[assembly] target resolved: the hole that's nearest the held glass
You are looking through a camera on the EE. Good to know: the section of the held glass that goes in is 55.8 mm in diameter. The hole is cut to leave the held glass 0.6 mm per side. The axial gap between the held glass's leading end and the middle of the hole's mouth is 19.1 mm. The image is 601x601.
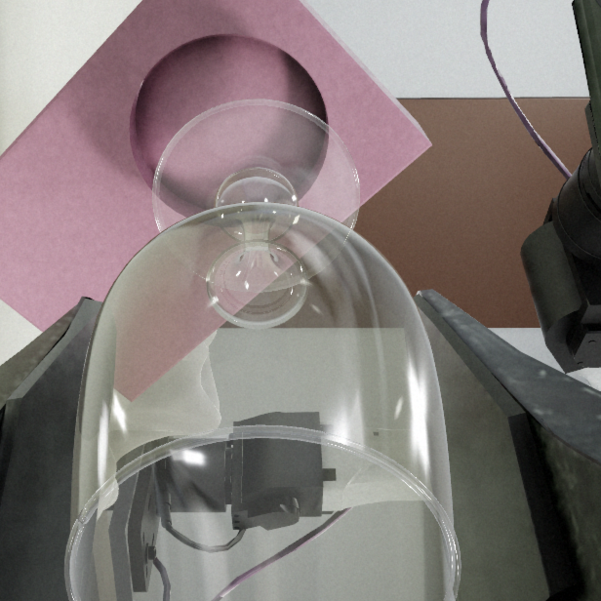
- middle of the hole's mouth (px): [229, 136]
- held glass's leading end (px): [256, 199]
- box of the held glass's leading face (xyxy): [153, 97, 359, 289]
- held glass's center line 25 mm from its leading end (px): [256, 239]
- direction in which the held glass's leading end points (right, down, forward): [0.00, -0.45, 0.89]
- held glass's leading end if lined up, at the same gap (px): [225, 157]
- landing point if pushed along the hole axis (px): [256, 175]
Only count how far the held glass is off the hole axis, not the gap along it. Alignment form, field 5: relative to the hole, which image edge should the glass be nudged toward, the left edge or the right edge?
Left edge
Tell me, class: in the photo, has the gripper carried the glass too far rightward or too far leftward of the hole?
It has carried it too far rightward.
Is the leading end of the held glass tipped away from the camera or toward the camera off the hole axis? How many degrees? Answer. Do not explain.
toward, 1°
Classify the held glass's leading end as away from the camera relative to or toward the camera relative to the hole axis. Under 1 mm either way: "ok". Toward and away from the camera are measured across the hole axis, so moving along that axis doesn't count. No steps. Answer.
away
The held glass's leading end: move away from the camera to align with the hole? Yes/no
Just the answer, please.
no
